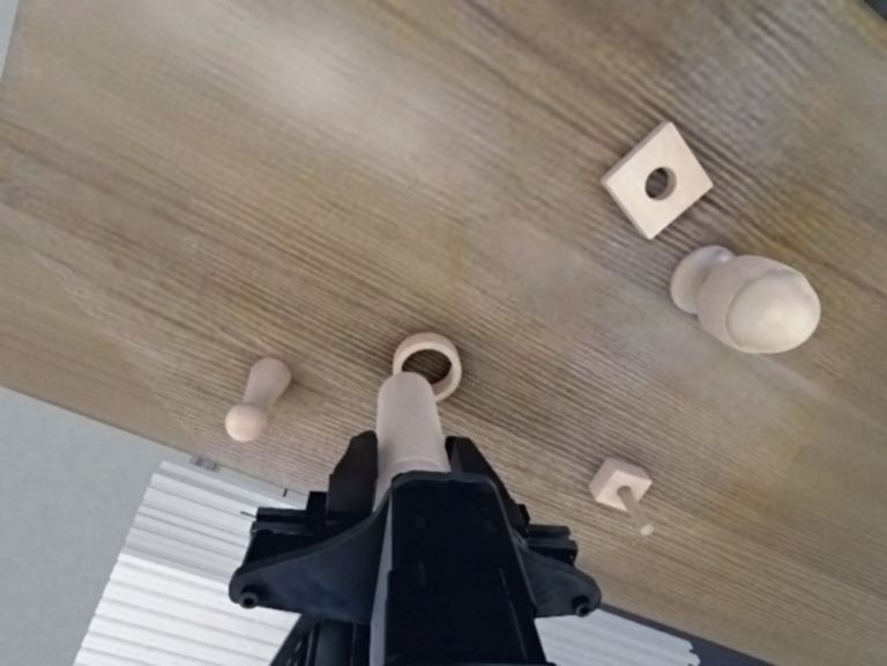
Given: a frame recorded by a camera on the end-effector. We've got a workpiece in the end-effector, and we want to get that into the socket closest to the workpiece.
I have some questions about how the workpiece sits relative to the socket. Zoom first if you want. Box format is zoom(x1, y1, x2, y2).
zoom(280, 290, 510, 520)
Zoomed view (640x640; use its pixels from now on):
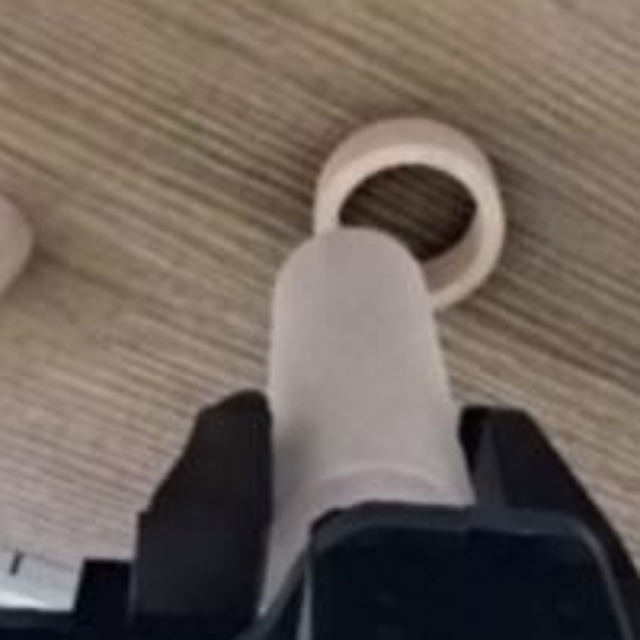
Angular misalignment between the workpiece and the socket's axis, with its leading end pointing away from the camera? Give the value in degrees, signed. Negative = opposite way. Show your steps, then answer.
If it were straight, the workpiece would be seen about 30° from end-on
It's seen about 23° from end-on
Its back end leans 30 - 23 = 7° nearer to the camera, so its leading end points further from the camera
Final answer: +7
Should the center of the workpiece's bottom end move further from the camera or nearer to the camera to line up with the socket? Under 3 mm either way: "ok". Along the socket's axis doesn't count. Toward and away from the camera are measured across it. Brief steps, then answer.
Leading end at (350, 298), socket at (409, 232)
Gap along the axis ≈ 30.1 mm
Pushed straight in, it lands at (349, 226)
Its miss has a component of 10.1 px nearer to the camera
Scale that way ≈ 4.2 px/mm
Offset = 10.1 / 4.2 = 2.4 mm
Final answer: ok
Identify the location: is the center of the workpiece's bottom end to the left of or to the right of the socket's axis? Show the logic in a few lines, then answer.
Leading end at (350, 298), socket at (409, 232)
Gap along the axis ≈ 30.1 mm
Pushed straight in, it lands at (349, 226)
Its miss has a component of 60.0 px to the left
Scale that way ≈ 4.7 px/mm
Offset = 60.0 / 4.7 = 12.8 mm
Final answer: Left
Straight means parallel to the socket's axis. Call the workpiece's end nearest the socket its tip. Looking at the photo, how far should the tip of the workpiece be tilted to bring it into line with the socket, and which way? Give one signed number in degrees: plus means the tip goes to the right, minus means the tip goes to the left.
2°
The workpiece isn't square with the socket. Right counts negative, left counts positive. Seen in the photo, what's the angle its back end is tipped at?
-2°
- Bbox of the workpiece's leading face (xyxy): [273, 226, 426, 368]
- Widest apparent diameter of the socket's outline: 148 px
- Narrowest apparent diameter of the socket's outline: 131 px
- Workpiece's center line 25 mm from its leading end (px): (354, 354)
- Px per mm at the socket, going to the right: 4.7
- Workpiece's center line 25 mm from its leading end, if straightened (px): (351, 371)
